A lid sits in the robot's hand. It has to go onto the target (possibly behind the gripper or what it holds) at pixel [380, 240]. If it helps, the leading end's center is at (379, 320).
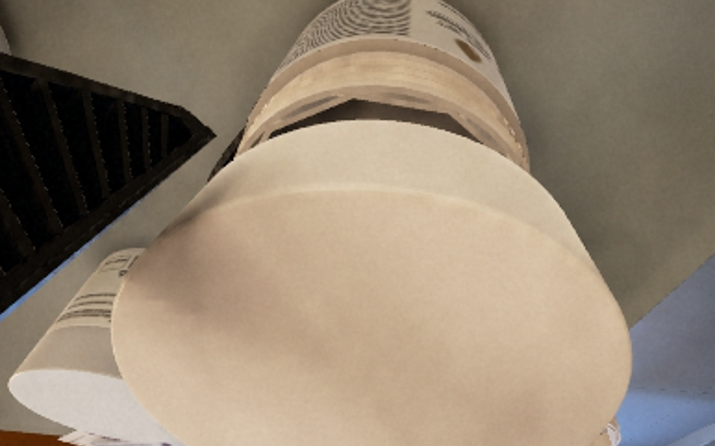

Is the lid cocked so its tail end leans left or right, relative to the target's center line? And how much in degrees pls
left, 1°

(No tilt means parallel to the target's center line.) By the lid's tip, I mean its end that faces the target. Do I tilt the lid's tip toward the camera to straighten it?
Yes.
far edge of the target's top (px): (373, 327)
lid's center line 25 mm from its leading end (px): (371, 404)
